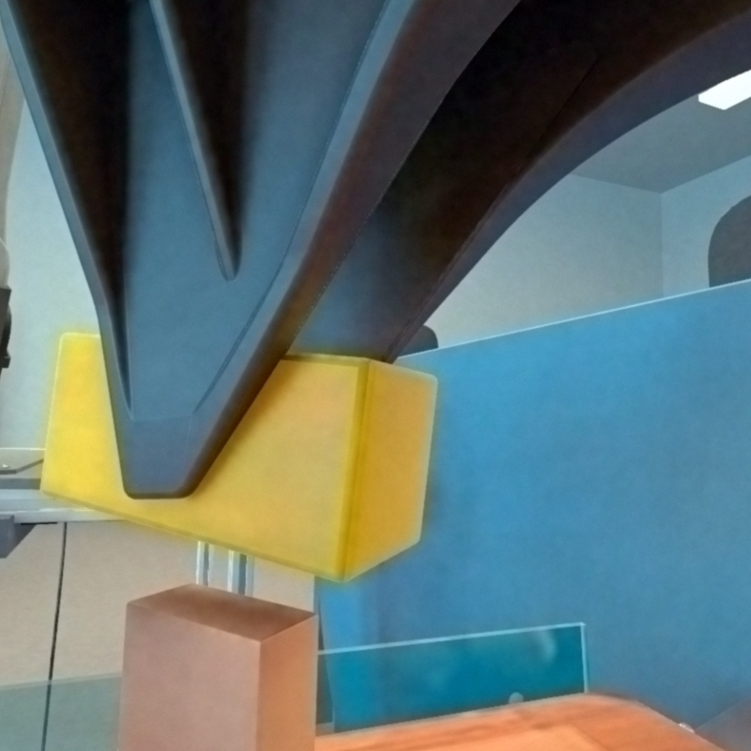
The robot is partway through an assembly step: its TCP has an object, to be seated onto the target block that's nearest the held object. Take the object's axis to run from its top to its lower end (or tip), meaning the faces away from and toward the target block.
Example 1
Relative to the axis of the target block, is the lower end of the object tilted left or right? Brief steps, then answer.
Lower end at x=226, y=519
10 mm back along its center line: x=233, y=460
If it were straight, that would be at x=229, y=459
The difference has a component of 4.8 px right
At about 5.98 px/mm, that's 4.8 / 5.98 = 0.8 mm
Its top leans asin(0.8 / 10) = 5° that way, so its lower end points left
Final answer: Left
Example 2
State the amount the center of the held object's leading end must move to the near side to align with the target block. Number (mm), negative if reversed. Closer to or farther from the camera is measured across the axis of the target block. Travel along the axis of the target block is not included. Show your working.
Lower end at x=226, y=519, target block at x=223, y=606
Gap along the axis ≈ 14.3 mm
Pushed straight on, it lands at x=222, y=606
Its miss has a component of 0.6 px to the near side
Scale that way ≈ 1.93 px/mm
Offset = 0.6 / 1.93 = 0.3 mm
Final answer: -0.3
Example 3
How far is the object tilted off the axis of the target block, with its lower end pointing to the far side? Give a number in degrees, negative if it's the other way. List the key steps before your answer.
If it were straight, the object would be seen about 80° from end-on
It's seen about 76° from end-on
Its top leans 80 - 76 = 4° to the near side, so its lower end points to the far side
Final answer: 4
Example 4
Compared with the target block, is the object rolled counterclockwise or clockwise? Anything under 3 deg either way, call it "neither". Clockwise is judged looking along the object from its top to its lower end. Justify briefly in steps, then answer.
Across its lower end, its midline runs from x=104, y=487 to x=389, y=562
Matched to the target block, that would run from x=113, y=486 to x=383, y=565
So it's rolled about 4° counterclockwise
Final answer: Counterclockwise
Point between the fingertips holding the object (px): x=231, y=486
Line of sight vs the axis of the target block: 73 deg
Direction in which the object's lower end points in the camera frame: [-0.12, 0.99, -0.03]
